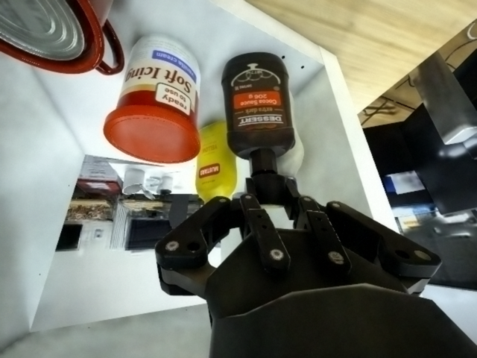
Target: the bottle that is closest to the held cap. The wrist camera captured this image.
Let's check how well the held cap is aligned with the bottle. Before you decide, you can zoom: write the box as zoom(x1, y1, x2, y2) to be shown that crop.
zoom(240, 120, 340, 220)
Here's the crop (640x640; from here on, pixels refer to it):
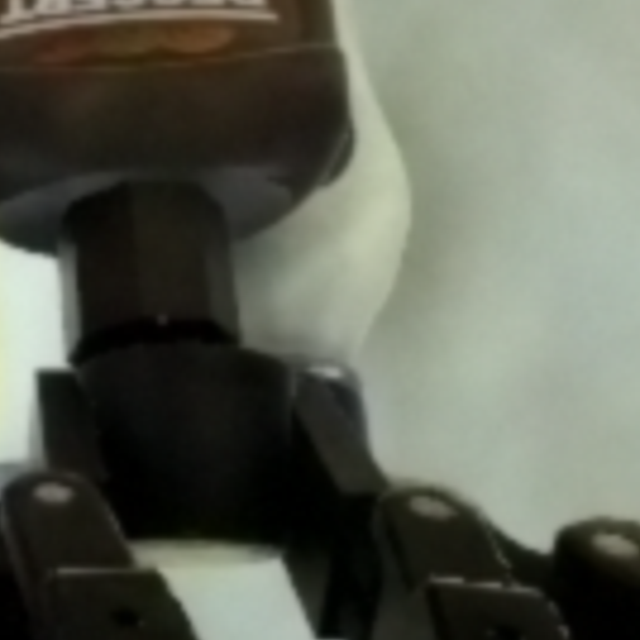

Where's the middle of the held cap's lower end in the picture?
(182, 376)

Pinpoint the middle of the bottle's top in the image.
(152, 352)

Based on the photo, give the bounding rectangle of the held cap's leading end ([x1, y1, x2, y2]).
[74, 342, 294, 405]

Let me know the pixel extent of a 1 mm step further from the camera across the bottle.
2.5

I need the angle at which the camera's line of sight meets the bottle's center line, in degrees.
67.9

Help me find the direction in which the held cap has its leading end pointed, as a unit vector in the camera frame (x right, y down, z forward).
[0.04, -0.96, 0.29]

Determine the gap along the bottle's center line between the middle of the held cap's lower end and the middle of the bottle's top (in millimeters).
5

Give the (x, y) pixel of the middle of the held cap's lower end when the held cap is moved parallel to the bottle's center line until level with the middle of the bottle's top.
(179, 347)

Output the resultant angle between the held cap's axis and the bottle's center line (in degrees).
6.2
